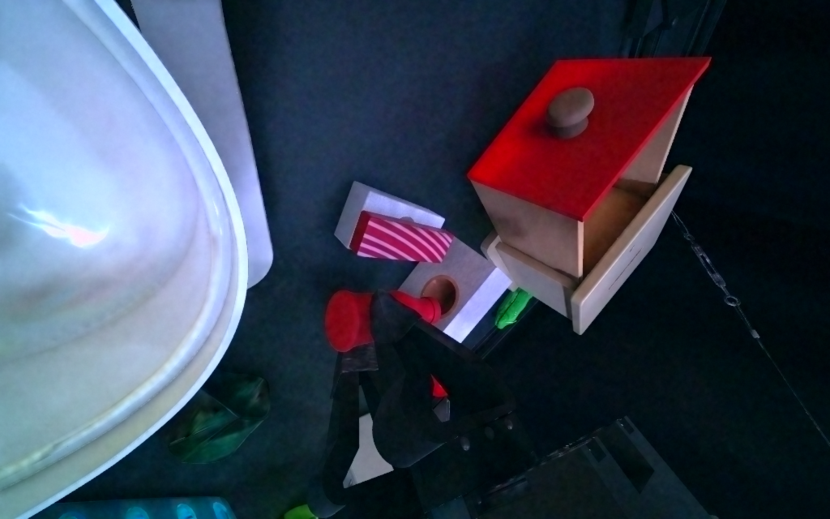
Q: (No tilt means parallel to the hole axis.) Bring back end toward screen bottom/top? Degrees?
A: Toward screen top, 15°

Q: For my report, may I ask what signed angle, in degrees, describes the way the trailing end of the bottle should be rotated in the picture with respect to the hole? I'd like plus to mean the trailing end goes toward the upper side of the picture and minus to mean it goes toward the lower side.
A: +15°

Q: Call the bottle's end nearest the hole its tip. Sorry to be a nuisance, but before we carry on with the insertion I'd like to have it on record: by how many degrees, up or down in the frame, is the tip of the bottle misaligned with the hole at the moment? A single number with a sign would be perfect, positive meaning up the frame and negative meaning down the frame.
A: +15°

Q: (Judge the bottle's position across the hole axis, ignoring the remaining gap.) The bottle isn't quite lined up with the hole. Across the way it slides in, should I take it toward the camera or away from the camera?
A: away

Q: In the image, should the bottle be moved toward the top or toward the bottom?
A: Top

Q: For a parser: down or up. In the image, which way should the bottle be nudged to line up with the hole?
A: up

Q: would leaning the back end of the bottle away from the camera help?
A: no

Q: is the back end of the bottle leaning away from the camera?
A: yes
